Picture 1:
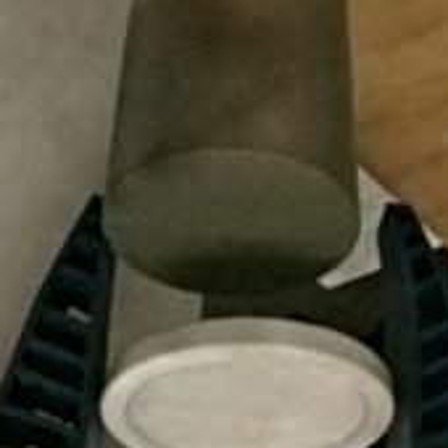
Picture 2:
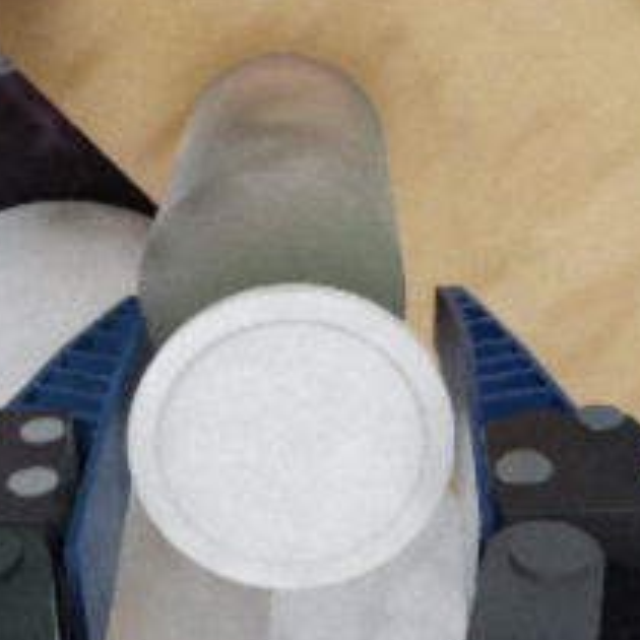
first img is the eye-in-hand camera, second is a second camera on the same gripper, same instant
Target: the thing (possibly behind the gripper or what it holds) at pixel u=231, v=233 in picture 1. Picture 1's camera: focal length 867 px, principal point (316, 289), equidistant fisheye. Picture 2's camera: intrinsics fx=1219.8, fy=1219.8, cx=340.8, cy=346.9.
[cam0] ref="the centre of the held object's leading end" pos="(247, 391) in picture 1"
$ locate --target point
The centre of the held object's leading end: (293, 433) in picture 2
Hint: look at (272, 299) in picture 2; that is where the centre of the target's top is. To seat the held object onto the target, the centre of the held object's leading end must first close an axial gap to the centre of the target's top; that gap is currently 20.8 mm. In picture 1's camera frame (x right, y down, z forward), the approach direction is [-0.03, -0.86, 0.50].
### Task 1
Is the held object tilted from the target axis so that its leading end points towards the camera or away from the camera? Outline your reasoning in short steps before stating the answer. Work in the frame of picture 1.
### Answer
If it were straight, the held object would be seen about 66° from end-on
It's seen about 62° from end-on
Its rear end leans 66 - 62 = 4° towards the camera, so its leading end points away from the camera
Answer: away
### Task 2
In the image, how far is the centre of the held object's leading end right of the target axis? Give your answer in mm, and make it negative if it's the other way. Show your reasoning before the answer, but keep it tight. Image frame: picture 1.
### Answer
Leading end at (247, 391), target at (231, 233)
Gap along the axis ≈ 20.8 mm
Pushed straight on, it lands at (248, 270)
Its miss has a component of 18.0 px right
Scale that way ≈ 6.53 px/mm
Offset = 18.0 / 6.53 = 2.8 mm
Answer: 2.8
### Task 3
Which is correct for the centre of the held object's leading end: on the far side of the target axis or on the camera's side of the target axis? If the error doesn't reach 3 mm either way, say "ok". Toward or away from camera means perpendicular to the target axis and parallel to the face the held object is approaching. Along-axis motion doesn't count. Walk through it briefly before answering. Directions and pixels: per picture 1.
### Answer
Picture 1: leading end at (247, 391), target at (231, 233)
Picture 2: leading end at (293, 433), target at (272, 299)
Let g be the gap along the axis, d the offset away from picture 1's camera, and s the offset to the right in picture 1
s ≈ 2.8 mm
In picture 1 it looks 23.0 mm out along the axis: 0.83 g + 0.56 d - 0.01 s = 23.0
In picture 2 it looks 17.3 mm out along the axis: 0.4 g + 0.91 d - 0.11 s = 17.3
Solving: g = 20.9 mm, d = 10.2 mm
Answer: far side
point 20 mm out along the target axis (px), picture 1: (228, 355)
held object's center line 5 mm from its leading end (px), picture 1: (247, 422)
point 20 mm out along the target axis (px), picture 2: (268, 361)
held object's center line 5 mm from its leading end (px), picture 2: (292, 450)
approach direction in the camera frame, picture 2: [-0.02, -0.43, 0.90]
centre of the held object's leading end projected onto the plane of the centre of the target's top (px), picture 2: (295, 363)
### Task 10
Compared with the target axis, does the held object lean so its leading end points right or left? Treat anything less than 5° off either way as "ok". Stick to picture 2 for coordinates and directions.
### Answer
ok
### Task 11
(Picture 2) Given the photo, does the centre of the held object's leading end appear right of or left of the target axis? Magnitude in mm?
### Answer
right, 3.7 mm
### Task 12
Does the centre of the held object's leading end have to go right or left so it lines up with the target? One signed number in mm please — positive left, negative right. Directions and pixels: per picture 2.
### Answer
3.7
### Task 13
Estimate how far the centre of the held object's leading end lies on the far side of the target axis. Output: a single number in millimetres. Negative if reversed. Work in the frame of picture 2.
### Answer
10.0
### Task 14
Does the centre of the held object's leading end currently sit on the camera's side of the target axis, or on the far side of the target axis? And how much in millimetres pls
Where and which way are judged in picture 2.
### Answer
far side, 10.0 mm
